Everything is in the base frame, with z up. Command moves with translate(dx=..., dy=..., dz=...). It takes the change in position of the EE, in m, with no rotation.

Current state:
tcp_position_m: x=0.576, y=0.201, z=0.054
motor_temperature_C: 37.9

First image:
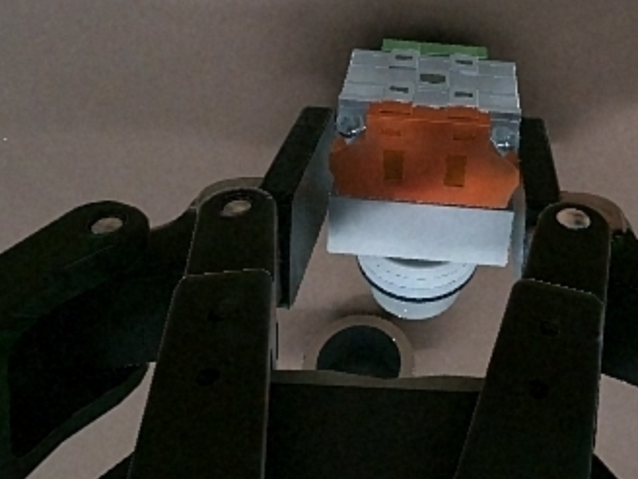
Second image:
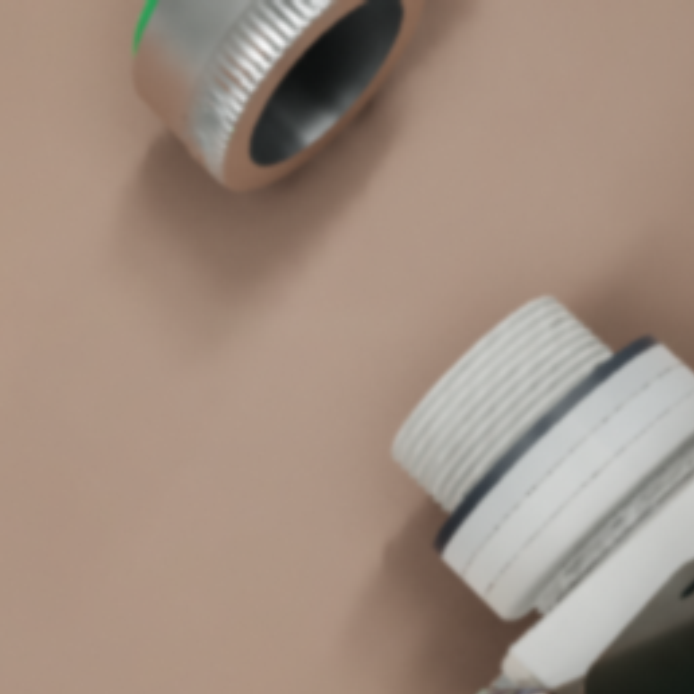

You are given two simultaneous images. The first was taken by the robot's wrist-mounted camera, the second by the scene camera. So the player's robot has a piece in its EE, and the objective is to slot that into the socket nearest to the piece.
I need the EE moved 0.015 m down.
translate(dx=0.000, dy=0.000, dz=-0.015)

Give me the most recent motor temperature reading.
37.9 C
